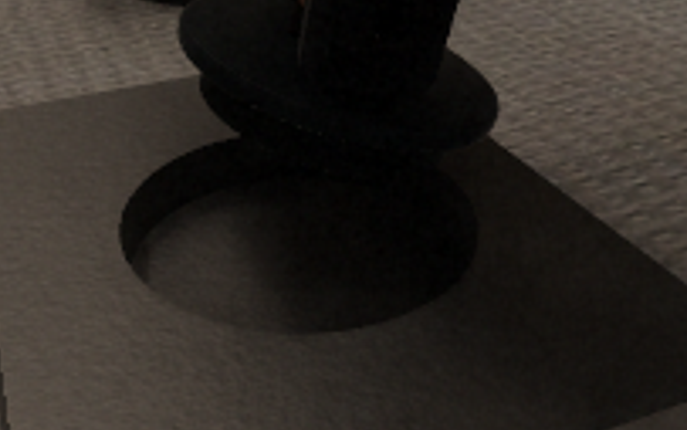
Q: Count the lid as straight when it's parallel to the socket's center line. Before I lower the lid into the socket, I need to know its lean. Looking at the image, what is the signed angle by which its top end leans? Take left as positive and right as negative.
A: -15.7°
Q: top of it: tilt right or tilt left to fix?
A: left
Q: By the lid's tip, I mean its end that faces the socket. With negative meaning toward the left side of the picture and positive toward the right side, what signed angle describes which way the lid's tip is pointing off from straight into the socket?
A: -15.7°
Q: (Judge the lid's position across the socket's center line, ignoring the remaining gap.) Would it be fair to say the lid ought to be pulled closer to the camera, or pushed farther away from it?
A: pulled
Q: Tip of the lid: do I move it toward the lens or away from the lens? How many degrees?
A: Away from the lens, 2.2°
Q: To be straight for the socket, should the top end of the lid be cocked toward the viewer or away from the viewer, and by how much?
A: Toward the viewer, 2.2°
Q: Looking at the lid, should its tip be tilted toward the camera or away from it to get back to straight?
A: away
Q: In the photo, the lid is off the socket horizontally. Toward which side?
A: The right side
